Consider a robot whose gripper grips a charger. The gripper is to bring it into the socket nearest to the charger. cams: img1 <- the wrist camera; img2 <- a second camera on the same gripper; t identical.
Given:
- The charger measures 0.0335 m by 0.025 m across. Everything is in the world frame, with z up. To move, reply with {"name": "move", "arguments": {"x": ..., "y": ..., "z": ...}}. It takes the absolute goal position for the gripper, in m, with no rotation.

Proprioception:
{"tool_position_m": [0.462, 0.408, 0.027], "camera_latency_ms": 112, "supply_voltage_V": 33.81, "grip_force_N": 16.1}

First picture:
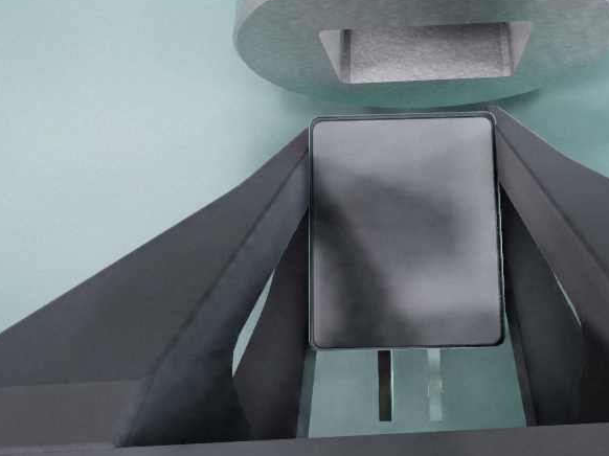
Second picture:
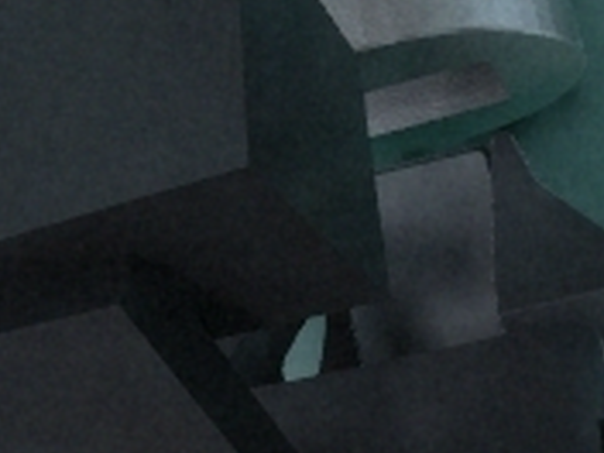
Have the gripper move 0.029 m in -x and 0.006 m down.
{"name": "move", "arguments": {"x": 0.433, "y": 0.408, "z": 0.021}}

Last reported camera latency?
112 ms
